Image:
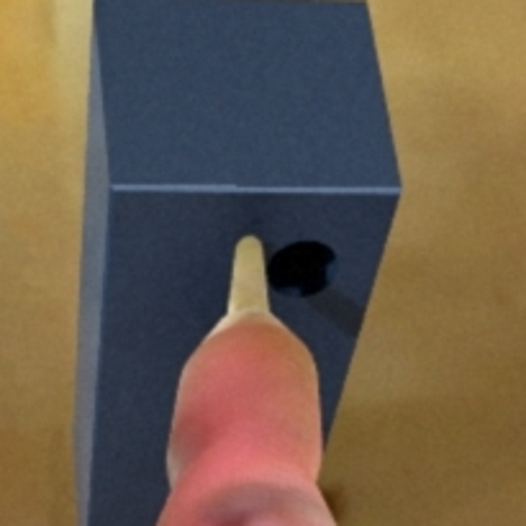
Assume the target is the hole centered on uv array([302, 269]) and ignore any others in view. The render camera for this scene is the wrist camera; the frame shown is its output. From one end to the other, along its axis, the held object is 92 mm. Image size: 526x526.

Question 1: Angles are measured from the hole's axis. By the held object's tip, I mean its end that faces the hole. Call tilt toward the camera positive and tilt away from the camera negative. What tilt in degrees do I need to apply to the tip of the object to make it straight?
+15°
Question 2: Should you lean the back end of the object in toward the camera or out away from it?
away
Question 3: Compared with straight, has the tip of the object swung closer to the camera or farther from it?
farther
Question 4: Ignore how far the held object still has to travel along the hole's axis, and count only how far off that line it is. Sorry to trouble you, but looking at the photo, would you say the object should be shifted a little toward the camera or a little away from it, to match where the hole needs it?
away
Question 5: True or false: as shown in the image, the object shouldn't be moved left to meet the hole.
True
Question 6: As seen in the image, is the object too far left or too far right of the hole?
Too far left
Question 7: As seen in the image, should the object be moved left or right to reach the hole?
Right
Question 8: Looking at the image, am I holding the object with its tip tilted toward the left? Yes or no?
No
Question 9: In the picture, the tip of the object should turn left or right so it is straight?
left
